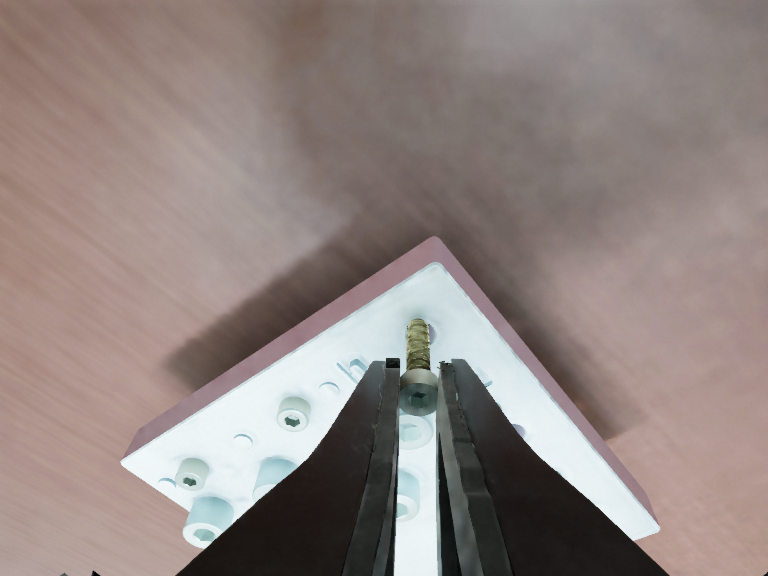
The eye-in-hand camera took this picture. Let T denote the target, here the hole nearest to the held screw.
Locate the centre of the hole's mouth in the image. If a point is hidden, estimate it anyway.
(420, 334)

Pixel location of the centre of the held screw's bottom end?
(417, 324)

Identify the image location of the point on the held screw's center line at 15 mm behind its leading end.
(418, 367)

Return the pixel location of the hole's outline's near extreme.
(420, 323)

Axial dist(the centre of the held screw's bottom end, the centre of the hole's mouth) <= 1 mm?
yes

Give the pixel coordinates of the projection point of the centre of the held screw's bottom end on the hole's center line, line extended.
(420, 337)

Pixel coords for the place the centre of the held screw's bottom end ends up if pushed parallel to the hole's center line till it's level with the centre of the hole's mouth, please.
(417, 322)

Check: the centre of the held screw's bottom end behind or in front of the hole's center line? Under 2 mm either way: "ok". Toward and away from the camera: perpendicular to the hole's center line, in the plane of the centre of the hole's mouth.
in front

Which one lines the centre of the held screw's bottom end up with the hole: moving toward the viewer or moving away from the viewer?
away

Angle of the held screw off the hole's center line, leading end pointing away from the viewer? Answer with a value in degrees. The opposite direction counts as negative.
+2

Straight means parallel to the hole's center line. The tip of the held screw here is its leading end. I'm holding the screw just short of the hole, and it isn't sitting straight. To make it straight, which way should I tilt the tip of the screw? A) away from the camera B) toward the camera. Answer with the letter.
B
